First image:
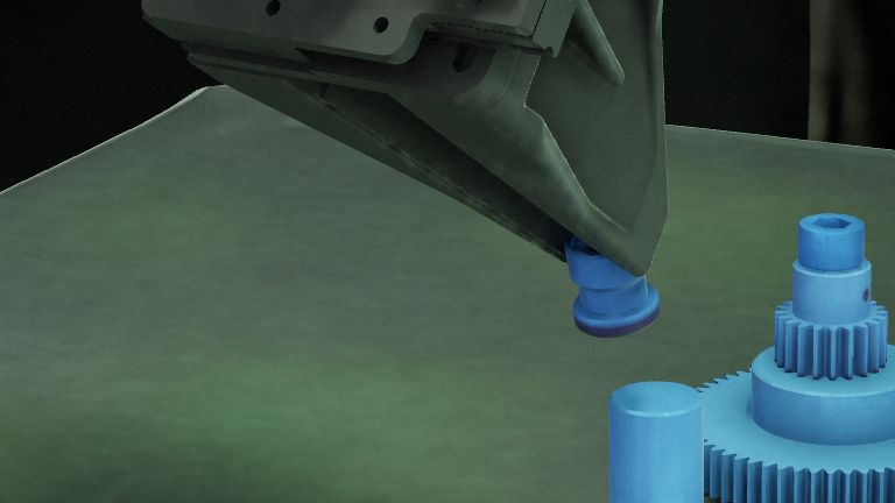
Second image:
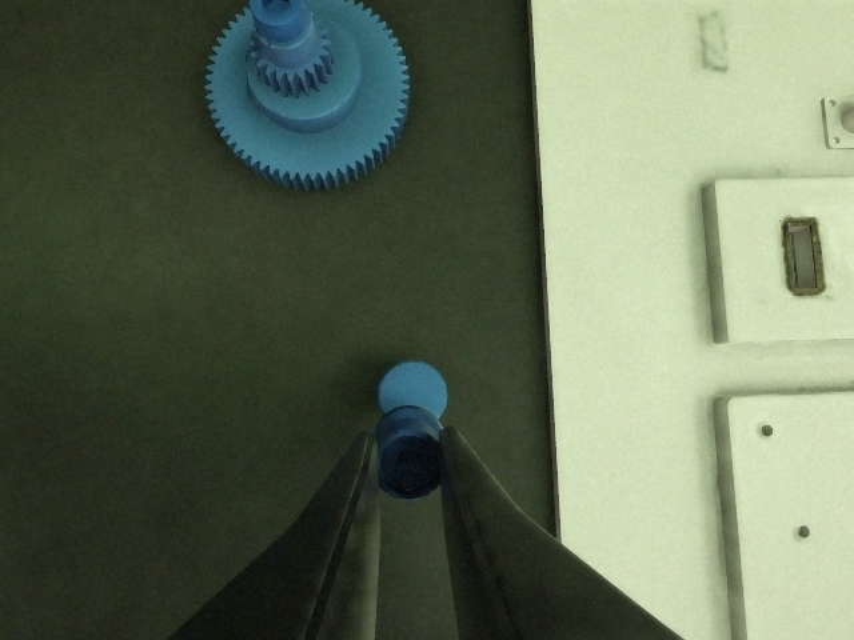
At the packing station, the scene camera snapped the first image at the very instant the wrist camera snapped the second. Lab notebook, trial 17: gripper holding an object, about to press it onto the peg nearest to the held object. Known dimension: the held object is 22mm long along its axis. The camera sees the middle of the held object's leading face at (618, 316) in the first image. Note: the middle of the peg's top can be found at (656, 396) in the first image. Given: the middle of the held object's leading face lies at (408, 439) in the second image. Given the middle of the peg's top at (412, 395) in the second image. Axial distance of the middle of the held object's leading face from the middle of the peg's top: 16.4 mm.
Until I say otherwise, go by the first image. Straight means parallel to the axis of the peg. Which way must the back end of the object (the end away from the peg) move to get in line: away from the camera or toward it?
Away from the camera
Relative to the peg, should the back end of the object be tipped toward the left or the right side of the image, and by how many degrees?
Toward the right side, 8 degrees
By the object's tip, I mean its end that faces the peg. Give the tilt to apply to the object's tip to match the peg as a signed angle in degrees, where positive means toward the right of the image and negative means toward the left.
-8°
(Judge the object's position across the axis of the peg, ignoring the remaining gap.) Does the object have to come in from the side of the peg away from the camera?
No
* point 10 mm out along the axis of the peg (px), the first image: (656, 340)
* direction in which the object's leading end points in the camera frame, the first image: [0.18, 0.87, 0.46]
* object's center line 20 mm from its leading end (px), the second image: (409, 475)
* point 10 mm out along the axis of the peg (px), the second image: (413, 395)
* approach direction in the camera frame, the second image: [-0.04, 0.11, 0.99]
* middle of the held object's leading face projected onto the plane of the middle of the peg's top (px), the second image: (408, 433)
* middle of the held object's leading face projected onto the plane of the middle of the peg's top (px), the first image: (618, 409)
